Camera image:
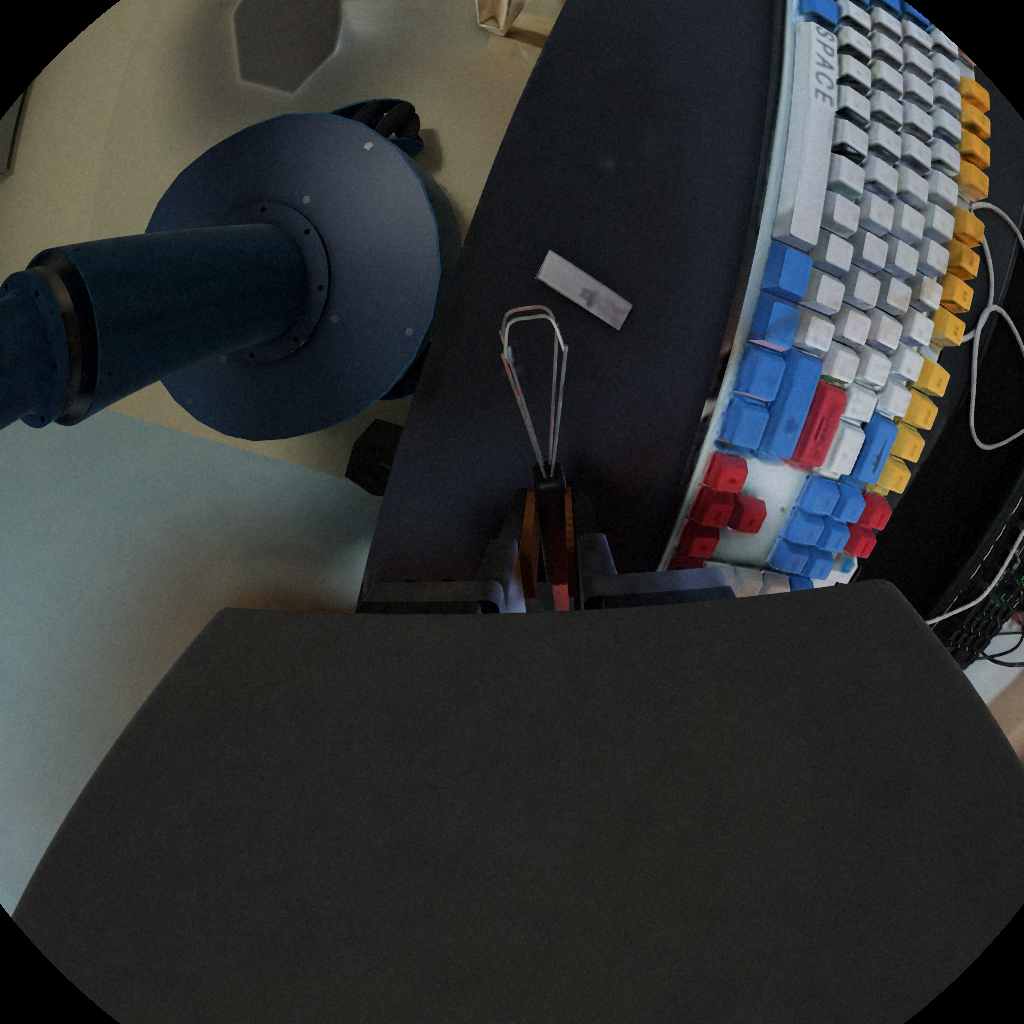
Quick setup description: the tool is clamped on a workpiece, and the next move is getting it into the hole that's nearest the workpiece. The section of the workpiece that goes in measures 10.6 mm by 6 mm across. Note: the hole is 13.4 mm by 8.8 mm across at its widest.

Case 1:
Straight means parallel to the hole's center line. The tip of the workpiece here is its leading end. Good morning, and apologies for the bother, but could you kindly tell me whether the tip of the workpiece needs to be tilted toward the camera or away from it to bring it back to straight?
Toward
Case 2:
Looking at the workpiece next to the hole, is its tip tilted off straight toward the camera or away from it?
Its tip is tilted off away from the camera.
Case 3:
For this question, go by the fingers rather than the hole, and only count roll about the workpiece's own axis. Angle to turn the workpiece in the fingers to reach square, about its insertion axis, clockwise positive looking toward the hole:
+5.9°
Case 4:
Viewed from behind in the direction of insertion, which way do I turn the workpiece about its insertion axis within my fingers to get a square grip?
Clockwise
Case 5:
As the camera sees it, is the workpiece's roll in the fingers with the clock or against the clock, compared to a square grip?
against the clock
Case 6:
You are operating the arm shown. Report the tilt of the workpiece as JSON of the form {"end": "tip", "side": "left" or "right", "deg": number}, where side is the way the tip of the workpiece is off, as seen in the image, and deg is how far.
{"end": "tip", "side": "right", "deg": 11.5}
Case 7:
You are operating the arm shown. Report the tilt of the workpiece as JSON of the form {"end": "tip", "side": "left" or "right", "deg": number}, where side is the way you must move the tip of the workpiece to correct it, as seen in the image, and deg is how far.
{"end": "tip", "side": "left", "deg": 11.5}
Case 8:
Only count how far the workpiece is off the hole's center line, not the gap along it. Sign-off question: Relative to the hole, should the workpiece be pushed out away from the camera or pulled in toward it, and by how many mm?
In toward the camera, 2.6 mm
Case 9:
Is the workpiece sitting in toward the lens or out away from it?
out
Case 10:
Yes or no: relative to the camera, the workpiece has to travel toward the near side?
Yes
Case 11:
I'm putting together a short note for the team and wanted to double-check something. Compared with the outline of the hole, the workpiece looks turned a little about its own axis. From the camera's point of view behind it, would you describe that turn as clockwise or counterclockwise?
Counterclockwise
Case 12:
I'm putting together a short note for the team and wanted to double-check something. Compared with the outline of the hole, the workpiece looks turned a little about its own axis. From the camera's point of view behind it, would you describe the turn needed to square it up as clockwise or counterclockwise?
Clockwise
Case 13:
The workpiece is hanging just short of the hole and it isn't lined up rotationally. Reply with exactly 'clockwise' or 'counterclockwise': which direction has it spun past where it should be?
counterclockwise
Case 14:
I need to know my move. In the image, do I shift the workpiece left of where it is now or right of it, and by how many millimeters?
Left of it, 2.6 mm
